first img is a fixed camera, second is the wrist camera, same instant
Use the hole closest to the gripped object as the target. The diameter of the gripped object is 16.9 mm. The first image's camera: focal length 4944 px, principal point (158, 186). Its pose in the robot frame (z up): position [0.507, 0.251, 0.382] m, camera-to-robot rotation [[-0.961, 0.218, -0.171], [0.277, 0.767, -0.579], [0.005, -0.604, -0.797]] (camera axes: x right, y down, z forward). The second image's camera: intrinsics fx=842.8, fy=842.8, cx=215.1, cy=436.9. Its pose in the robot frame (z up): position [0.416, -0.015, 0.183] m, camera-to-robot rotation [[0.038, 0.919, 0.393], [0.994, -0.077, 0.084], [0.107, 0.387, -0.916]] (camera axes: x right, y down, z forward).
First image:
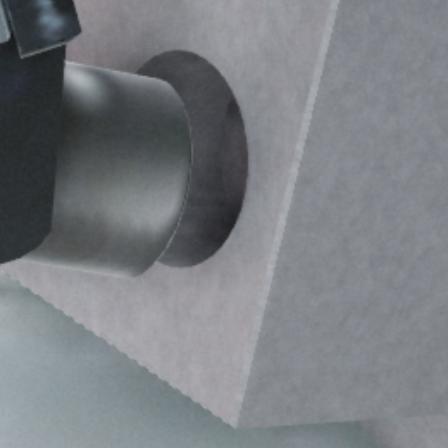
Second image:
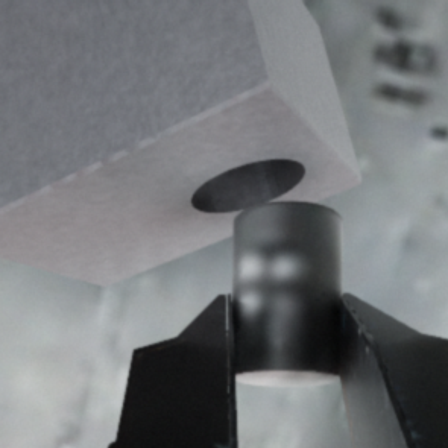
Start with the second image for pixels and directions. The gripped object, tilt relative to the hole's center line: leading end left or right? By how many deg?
15° right

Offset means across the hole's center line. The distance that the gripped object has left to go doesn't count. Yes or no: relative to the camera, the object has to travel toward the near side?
No

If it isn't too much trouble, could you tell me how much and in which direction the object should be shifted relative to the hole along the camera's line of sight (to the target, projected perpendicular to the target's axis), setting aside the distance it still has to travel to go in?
2 mm away from the camera

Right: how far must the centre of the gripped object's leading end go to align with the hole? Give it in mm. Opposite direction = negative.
-5
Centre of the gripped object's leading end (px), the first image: (146, 179)
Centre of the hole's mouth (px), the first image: (178, 158)
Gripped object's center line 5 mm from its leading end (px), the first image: (94, 170)
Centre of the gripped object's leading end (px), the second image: (288, 218)
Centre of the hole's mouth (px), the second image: (248, 187)
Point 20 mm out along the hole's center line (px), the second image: (280, 307)
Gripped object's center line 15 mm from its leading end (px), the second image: (286, 314)
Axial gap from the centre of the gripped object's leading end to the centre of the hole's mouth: 7 mm
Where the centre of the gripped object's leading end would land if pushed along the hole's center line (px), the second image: (276, 175)
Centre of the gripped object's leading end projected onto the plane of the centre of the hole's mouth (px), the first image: (213, 177)

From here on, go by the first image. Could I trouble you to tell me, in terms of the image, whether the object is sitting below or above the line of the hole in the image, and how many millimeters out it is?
Below, 2 mm

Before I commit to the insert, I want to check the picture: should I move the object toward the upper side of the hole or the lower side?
Move it toward the upper side in the picture.
